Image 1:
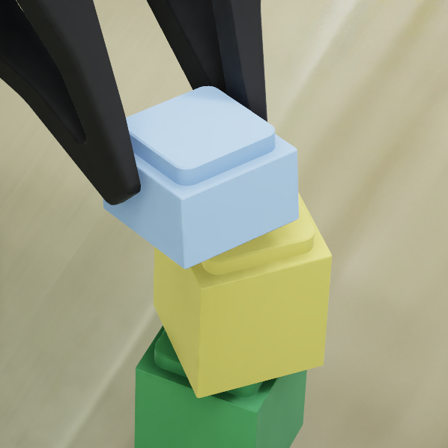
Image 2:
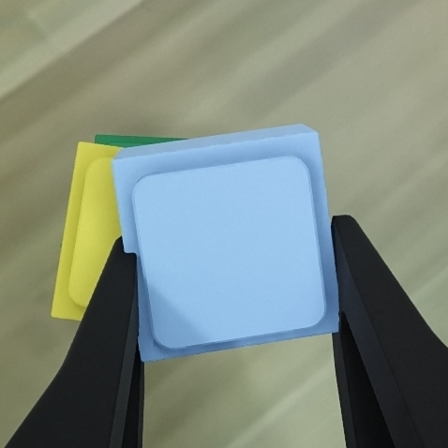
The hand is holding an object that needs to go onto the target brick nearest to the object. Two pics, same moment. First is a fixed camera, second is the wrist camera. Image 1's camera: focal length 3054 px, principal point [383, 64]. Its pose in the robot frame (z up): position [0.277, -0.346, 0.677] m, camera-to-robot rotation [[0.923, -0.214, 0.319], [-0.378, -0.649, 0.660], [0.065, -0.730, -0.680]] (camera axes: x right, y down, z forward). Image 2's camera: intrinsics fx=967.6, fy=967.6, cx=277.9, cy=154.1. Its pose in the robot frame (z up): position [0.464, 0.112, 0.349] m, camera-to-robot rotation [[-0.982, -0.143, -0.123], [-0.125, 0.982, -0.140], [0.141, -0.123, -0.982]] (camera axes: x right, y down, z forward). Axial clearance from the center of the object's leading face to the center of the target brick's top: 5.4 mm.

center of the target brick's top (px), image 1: [244, 209]
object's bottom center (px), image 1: [201, 215]
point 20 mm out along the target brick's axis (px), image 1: [247, 147]
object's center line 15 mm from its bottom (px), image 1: [198, 159]
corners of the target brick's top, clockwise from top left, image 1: [169, 183], [277, 157], [319, 236], [208, 264]
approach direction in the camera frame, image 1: [-0.07, 0.73, 0.68]
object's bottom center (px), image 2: [224, 226]
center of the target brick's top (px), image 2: [153, 238]
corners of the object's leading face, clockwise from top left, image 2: [118, 148], [303, 122], [326, 301], [146, 329]
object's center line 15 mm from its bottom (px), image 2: [228, 242]
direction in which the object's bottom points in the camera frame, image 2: [-0.10, -0.10, 0.99]
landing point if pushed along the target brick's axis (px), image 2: [221, 227]
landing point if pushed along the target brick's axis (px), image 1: [200, 232]
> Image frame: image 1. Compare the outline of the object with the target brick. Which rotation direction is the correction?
Clockwise
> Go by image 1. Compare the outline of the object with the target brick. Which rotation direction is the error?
Counterclockwise
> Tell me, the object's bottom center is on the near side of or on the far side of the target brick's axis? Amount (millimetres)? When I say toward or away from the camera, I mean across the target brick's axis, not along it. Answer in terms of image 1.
7.6 mm to the near side
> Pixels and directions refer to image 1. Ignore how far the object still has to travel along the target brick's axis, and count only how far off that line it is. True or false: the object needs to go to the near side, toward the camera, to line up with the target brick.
False
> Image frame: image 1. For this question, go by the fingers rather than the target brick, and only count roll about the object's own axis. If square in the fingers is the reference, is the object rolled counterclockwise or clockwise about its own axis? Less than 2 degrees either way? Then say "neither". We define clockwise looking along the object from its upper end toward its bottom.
counterclockwise
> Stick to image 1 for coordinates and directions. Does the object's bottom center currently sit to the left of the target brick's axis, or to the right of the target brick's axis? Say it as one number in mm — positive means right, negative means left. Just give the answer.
-9.7
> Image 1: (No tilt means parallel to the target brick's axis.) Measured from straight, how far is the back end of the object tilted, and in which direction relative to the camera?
12°, away from the camera
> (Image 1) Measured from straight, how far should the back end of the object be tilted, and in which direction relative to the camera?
12°, toward the camera
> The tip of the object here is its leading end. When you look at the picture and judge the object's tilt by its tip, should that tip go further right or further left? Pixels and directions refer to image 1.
The tip should go further left.
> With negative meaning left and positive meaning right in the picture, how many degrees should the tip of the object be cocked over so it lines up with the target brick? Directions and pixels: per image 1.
-4°
